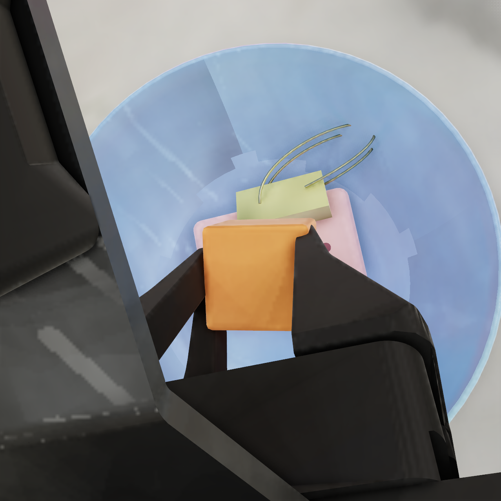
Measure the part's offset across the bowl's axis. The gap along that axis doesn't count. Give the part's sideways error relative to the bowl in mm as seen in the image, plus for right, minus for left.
+6 mm
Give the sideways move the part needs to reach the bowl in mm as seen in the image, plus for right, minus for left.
-6 mm
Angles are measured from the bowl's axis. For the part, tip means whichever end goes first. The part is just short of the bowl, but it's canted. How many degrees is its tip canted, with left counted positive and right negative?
-2°
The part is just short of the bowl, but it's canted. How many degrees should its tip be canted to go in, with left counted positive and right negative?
+2°
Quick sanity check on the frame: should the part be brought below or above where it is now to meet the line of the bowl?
Above
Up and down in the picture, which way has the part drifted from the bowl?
Down
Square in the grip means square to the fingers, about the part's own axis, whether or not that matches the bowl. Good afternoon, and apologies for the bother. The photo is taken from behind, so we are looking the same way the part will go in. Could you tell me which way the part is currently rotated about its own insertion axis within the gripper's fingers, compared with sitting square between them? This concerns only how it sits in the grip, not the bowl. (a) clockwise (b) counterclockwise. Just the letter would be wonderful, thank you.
a
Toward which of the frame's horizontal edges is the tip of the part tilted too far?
Toward the top edge
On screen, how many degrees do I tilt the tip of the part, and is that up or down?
17°, down
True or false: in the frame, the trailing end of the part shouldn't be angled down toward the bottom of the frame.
True
